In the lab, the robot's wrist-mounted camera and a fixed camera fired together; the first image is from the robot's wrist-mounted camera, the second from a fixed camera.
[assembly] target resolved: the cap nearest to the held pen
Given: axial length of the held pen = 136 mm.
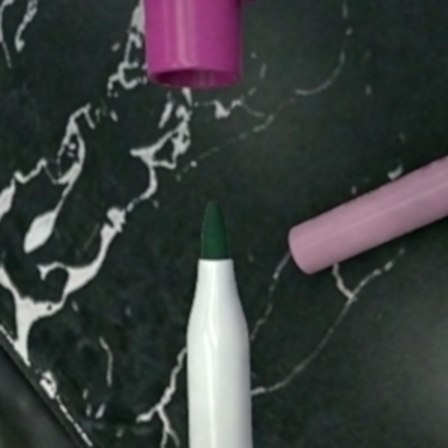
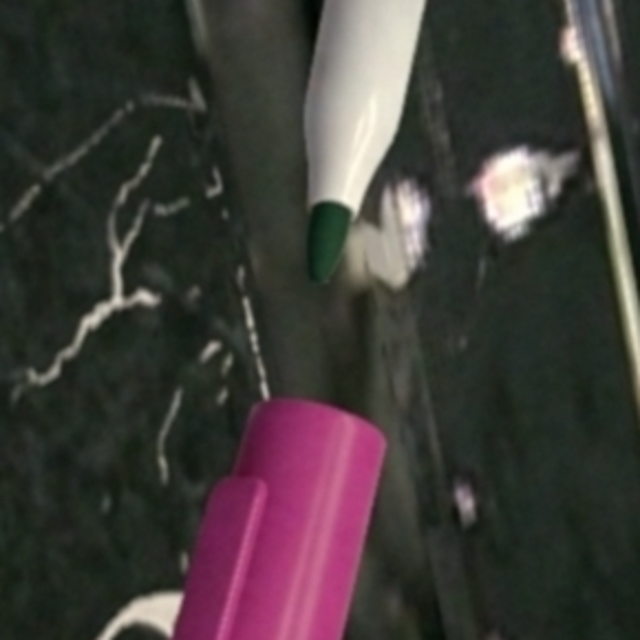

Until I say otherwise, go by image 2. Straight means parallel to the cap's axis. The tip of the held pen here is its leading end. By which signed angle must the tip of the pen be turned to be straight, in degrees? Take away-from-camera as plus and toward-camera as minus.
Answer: +8.4°
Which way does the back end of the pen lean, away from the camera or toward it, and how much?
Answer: Away from the camera, 8.4 degrees.
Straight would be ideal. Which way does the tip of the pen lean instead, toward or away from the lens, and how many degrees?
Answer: Toward the lens, 8.4°
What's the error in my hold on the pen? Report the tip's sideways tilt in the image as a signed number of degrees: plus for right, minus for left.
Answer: 2.7°
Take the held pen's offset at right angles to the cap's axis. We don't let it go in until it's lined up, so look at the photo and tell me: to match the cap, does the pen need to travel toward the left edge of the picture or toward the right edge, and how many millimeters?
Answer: Toward the right edge, 2.9 mm
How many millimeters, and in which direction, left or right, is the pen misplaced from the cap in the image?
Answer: 2.9 mm, left
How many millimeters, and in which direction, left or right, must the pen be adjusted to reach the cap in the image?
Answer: 2.9 mm, right
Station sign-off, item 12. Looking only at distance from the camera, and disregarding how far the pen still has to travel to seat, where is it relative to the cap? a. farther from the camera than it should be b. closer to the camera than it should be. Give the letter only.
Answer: a
